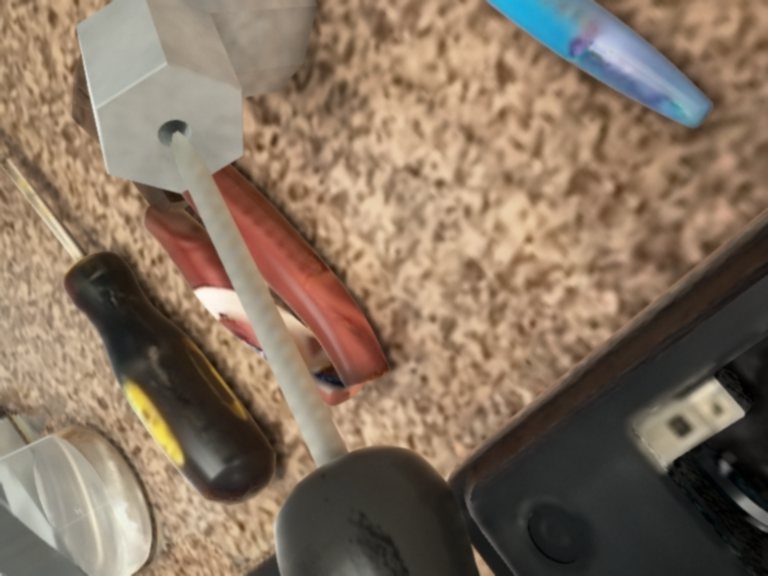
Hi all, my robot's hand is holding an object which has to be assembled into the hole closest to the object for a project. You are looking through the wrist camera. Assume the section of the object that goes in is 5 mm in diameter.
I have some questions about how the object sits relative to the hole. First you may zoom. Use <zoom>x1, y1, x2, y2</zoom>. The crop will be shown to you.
<zoom>80, 50, 300, 270</zoom>
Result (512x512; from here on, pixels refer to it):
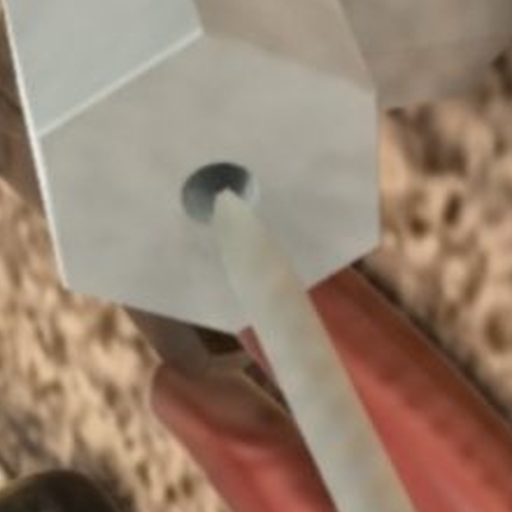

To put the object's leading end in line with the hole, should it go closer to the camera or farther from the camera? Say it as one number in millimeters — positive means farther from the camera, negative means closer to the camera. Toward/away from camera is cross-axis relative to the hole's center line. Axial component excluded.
4

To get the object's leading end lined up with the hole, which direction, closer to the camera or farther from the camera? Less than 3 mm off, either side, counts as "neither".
farther

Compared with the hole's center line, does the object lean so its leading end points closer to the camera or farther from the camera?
closer

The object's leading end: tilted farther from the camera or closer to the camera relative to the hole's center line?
closer

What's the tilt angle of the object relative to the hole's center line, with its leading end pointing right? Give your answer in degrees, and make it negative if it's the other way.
-6

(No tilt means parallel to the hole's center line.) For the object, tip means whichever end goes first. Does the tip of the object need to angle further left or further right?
Further right

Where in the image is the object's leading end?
(224, 194)

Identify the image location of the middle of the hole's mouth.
(220, 194)

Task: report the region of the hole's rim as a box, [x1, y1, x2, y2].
[180, 162, 258, 226]

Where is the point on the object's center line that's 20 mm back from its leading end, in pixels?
(303, 357)

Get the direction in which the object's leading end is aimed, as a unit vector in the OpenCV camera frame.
[-0.44, -0.73, 0.53]

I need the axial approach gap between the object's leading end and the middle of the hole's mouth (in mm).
5

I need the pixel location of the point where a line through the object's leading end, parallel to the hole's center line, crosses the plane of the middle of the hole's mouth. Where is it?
(213, 160)

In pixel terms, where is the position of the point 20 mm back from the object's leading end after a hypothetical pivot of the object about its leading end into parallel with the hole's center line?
(275, 353)
